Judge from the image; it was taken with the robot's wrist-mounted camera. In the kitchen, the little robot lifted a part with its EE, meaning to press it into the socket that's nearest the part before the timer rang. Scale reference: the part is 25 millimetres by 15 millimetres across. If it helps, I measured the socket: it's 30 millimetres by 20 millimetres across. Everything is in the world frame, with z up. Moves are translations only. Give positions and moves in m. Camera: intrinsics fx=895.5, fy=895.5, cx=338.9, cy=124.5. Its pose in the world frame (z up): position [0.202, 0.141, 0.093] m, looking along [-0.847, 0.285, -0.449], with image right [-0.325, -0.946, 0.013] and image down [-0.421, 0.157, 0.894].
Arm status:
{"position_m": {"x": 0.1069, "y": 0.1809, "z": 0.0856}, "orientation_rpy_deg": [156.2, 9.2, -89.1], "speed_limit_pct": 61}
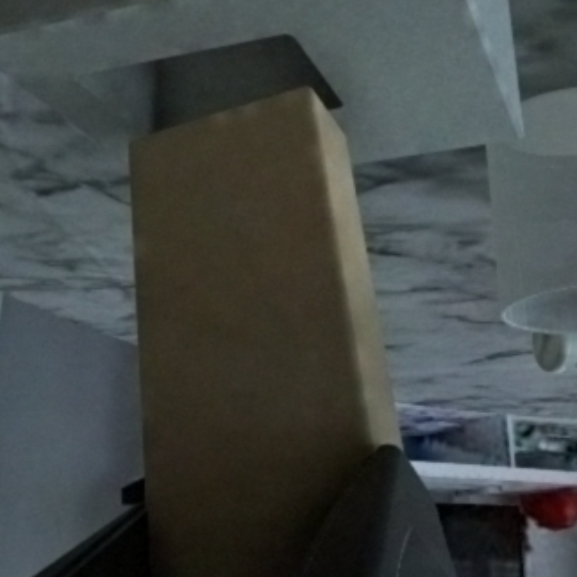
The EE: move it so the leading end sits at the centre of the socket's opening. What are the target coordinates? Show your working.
Now at {"x": 0.1069, "y": 0.1809, "z": 0.0856}
Move by {"x": 0.0032, "y": 0.0025, "z": -0.0054}
x: 0.1069 + 0.0032 = 0.1101
y: 0.1809 + 0.0025 = 0.1834
z: 0.0856 - 0.0054 = 0.0802
Answer: {"x": 0.1101, "y": 0.1834, "z": 0.0802}

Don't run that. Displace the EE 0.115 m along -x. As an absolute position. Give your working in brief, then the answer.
Now at {"x": 0.1069, "y": 0.1809, "z": 0.0856}
Move by {"x": -0.1150, "y": 0.0000, "z": 0.0000}
x: 0.1069 - 0.1150 = -0.0081
y: 0.1809 + 0.0000 = 0.1809
z: 0.0856 + 0.0000 = 0.0856
Answer: {"x": -0.0081, "y": 0.1809, "z": 0.0856}

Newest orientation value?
[156.2, 9.2, -89.1]
